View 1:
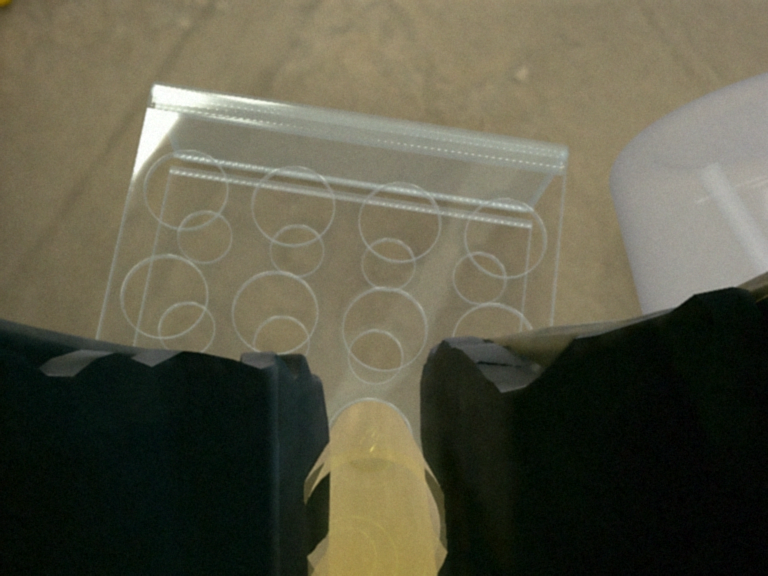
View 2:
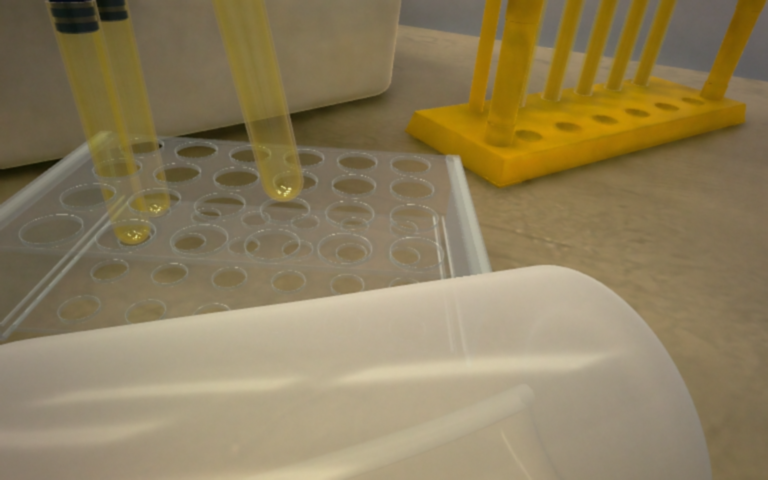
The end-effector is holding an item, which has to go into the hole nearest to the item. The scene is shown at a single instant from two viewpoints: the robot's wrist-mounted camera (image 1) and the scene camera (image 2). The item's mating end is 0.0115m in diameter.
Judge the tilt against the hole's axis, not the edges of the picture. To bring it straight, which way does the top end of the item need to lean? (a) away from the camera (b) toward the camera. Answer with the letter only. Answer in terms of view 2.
b
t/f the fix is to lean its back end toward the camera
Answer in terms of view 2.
true
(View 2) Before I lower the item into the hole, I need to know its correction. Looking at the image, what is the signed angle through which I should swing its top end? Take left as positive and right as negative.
-10.3°
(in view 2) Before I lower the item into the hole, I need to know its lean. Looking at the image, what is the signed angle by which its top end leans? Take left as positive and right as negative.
10.3°
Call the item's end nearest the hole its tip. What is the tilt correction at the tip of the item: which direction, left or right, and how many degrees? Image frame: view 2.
Left, 10.3°
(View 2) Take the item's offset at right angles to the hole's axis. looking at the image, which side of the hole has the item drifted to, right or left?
right
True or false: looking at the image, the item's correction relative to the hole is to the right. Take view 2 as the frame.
False
